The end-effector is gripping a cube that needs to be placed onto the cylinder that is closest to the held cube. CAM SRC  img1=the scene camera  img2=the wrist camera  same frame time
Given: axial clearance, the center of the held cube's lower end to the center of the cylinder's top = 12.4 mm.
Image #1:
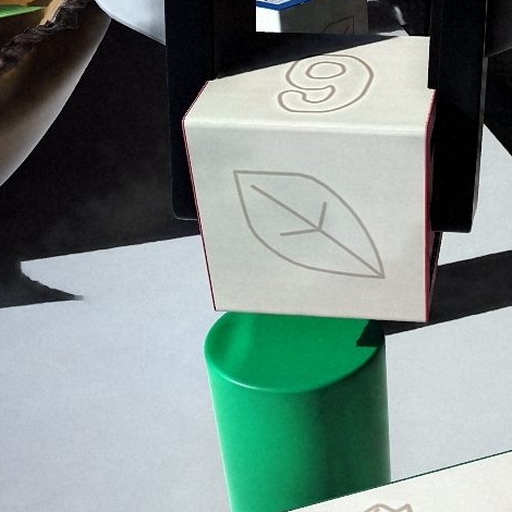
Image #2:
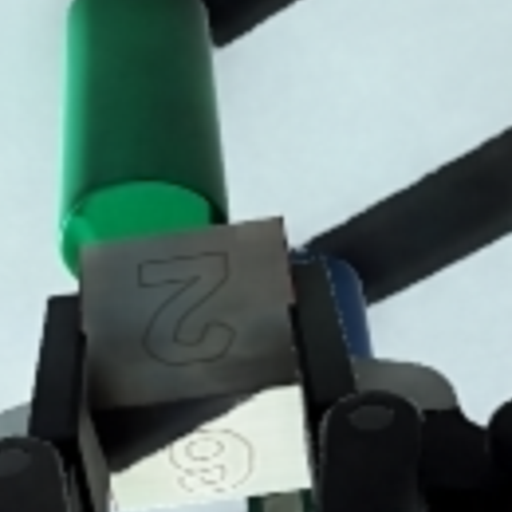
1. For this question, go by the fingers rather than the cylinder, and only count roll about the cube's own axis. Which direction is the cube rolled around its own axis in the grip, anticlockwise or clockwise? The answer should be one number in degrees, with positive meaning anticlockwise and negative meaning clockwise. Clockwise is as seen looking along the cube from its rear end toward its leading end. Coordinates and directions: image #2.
0
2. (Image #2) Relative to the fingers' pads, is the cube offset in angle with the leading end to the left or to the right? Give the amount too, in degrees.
0°
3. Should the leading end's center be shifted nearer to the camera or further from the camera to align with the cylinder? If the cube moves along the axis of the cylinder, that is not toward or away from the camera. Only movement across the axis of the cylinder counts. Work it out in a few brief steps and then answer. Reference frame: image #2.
Image #2: leading end at [191, 286], cylinder at [145, 245]
Image #1: leading end at [338, 261], cylinder at [295, 334]
Let g be the gap along the axis, d the offset away from image #2's camera, and s the offset to the right in image #2
s ≈ 7.0 mm
In image #2 it looks 6.6 mm out along the axis: 0.71 g + 0.71 d - 0.02 s = 6.6
In image #1 it looks 10.5 mm out along the axis: 0.84 g - 0.51 d - 0.2 s = 10.5
Solving: g = 12.4 mm, d = -2.9 mm
Answer: further
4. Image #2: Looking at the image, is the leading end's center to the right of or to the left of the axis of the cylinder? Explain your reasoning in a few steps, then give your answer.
Leading end at [191, 286], cylinder at [145, 245]
Gap along the axis ≈ 12.4 mm
Pushed straight on, it lands at [187, 230]
Its miss has a component of 43.0 px to the right
Scale that way ≈ 6.15 px/mm
Offset = 43.0 / 6.15 = 7.0 mm
Answer: right
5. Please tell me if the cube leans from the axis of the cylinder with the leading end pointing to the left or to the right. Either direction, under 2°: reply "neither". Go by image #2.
neither
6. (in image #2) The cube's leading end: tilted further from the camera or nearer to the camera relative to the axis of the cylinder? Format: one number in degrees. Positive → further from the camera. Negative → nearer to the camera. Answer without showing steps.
-5
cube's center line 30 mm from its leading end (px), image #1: [325, 74]
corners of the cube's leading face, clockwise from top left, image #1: [261, 205], [446, 214], [429, 326], [214, 313]
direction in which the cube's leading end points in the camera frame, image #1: [0.01, 0.78, 0.63]
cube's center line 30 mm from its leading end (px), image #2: [206, 453]
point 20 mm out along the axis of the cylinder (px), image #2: [148, 338]
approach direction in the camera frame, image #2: [0.03, -0.67, 0.74]
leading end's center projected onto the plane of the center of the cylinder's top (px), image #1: [342, 329]
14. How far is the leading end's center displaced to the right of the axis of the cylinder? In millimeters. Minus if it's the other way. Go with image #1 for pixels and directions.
7.6
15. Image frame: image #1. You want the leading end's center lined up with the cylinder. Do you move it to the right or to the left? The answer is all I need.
left
